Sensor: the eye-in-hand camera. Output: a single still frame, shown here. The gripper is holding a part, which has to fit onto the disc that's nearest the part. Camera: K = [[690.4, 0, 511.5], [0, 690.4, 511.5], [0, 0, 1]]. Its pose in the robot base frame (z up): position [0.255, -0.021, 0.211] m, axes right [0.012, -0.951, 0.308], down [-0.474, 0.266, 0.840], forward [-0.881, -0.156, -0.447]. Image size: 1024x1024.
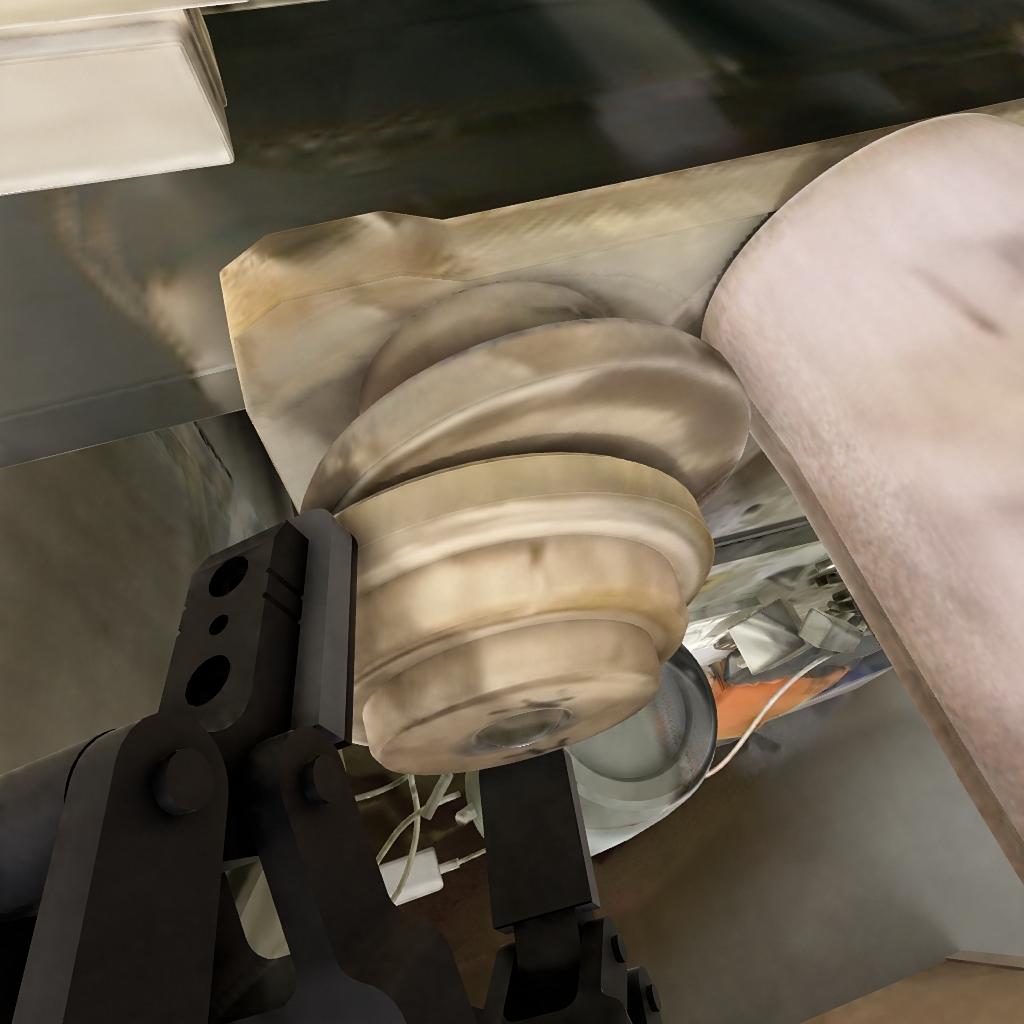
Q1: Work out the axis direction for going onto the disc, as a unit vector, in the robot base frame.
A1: [0.00, 0.00, -1.00]
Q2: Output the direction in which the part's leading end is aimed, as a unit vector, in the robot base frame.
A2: [-0.06, -0.07, -1.00]
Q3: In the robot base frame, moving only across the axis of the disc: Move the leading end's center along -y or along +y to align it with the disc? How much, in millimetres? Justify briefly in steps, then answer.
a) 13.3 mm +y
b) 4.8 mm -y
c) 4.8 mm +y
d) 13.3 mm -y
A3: Move right ≈ 15.2 mm, along [0.15, -0.99, 0.00]
Move to the far side ≈ -11.6 mm, along [-0.99, -0.15, 0.00]
y: 15.2 × -0.99 + -11.6 × -0.15 = -13.3 mm
So: d
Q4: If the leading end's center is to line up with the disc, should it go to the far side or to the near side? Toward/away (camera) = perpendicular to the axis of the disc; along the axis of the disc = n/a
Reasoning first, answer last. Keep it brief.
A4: Leading end at (486, 585), disc at (538, 520)
Gap along the axis ≈ 5.1 mm
Pushed straight on, it lands at (479, 565)
Its miss has a component of 22.2 px to the far side
Scale that way ≈ 1.9 px/mm
Offset = 22.2 / 1.9 = 11.7 mm
So: Near side
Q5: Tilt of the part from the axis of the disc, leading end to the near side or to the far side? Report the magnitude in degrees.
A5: 4 degrees to the far side
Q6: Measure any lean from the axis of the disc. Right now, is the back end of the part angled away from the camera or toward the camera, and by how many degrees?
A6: Toward the camera, 4 degrees
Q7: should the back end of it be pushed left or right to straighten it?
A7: right
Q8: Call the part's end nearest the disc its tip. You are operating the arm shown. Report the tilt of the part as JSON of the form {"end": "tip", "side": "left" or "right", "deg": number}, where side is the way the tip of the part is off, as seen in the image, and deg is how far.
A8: {"end": "tip", "side": "right", "deg": 3}
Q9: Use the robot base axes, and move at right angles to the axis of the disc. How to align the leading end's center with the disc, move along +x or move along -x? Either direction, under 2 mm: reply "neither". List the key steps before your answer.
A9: Move right ≈ 15.2 mm, along [0.15, -0.99, 0.00]
Move to the far side ≈ -11.6 mm, along [-0.99, -0.15, 0.00]
x: 15.2 × 0.15 + -11.6 × -0.99 = 13.8 mm
So: +x
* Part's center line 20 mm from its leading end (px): (507, 671)
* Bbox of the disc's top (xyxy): [311, 364, 750, 620]
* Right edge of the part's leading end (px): (695, 523)
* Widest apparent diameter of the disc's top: 463 px
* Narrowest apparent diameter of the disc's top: 206 px
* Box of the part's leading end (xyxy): [254, 447, 694, 673]
